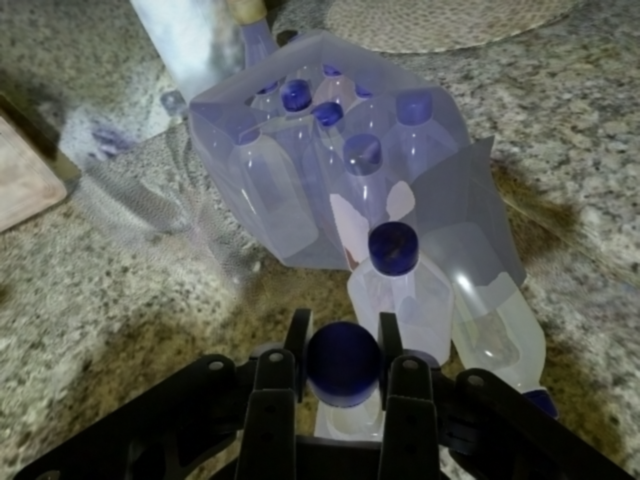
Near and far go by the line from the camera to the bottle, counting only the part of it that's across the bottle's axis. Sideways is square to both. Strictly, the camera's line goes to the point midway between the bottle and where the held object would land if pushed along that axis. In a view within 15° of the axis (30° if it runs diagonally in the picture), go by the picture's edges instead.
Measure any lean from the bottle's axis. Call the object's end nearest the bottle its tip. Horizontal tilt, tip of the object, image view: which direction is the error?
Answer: Left
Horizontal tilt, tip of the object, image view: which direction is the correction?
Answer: Right
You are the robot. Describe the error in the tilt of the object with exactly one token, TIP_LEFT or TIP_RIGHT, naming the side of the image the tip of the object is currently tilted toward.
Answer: TIP_LEFT
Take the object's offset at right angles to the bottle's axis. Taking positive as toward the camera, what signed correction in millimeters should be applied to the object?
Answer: +5.9 mm
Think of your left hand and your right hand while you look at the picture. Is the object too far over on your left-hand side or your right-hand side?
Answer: It's too far over on the right-hand side.
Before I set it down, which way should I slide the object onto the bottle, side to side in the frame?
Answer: Left
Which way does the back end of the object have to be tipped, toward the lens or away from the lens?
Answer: Away from the lens
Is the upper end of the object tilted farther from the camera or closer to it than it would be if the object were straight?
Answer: closer
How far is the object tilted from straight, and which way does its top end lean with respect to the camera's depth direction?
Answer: 5 degrees, top end toward the camera
